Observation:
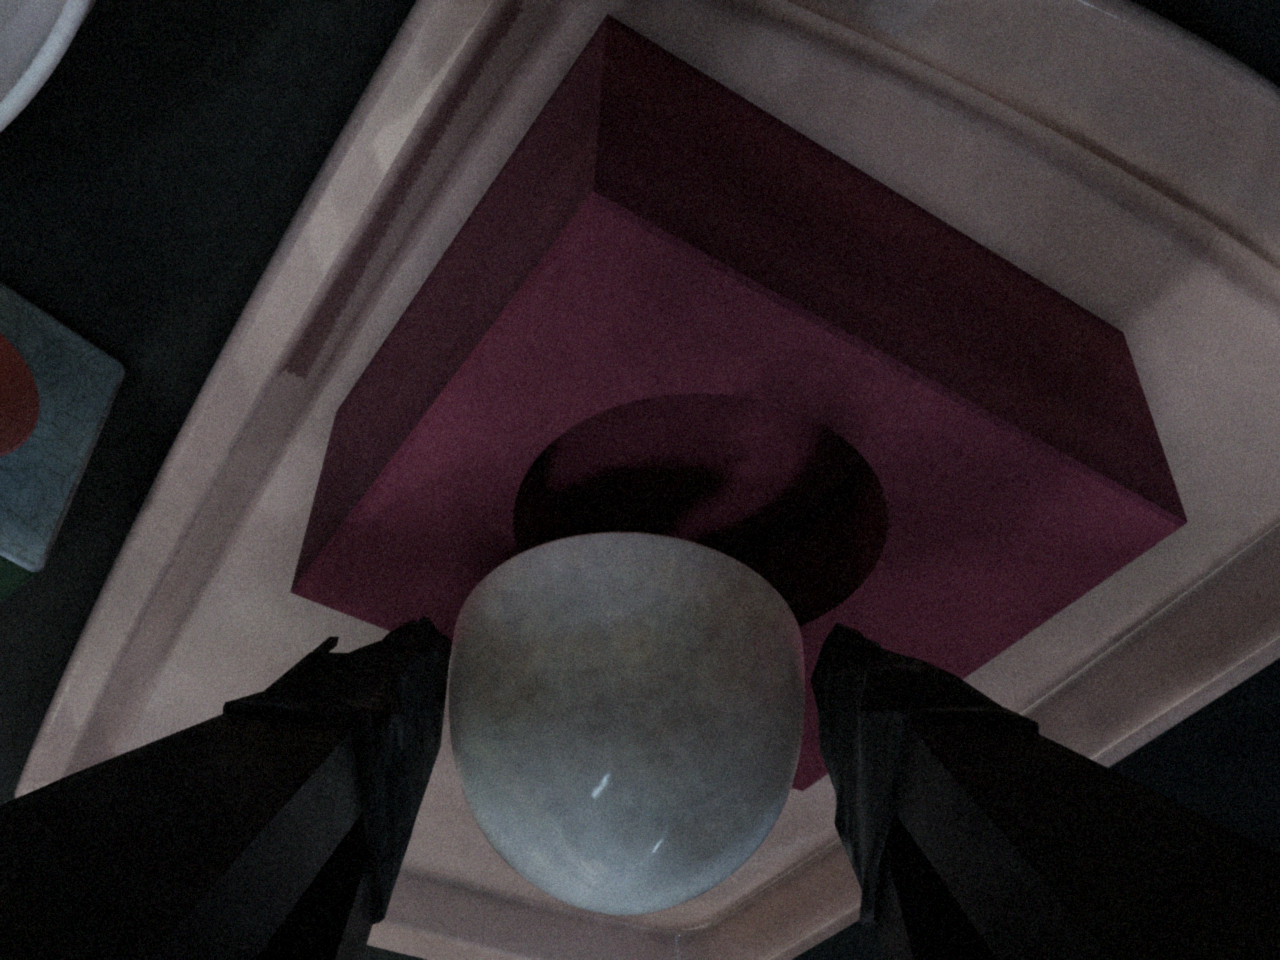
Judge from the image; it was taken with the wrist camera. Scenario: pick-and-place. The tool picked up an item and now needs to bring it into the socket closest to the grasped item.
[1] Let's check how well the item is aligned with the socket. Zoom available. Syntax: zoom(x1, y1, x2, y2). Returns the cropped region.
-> zoom(190, 170, 980, 960)
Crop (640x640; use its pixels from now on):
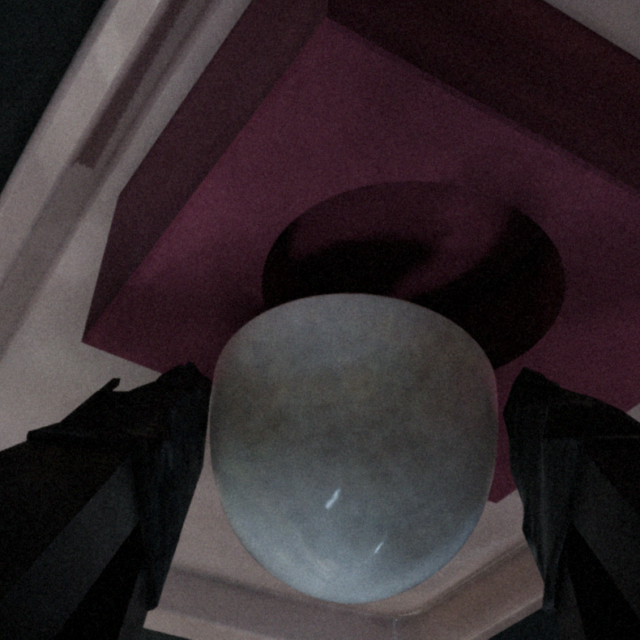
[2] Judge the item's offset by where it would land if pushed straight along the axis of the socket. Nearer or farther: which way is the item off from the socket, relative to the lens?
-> Farther
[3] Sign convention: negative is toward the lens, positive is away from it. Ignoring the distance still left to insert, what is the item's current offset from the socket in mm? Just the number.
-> 10.3
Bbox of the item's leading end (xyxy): [214, 286, 494, 467]
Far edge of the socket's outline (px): (407, 386)
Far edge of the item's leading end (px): (354, 468)
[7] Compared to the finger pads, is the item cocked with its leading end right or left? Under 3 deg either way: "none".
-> none
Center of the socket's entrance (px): (411, 293)
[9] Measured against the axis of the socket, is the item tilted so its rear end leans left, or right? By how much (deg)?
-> 0 deg
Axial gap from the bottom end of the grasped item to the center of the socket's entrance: 7.7 mm
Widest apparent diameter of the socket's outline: 303 px
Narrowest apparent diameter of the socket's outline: 204 px
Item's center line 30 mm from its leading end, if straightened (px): (346, 589)
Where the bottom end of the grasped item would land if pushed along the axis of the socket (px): (355, 341)
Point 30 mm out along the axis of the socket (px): (413, 486)
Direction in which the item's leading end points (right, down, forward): [0.02, -0.69, 0.72]
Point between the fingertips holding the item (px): (355, 392)
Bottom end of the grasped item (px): (353, 385)
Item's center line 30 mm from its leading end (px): (346, 584)
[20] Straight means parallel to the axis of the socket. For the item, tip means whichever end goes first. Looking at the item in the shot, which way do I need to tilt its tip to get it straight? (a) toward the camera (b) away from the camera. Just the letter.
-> a
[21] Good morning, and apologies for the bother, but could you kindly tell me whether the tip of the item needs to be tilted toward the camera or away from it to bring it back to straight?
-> Toward
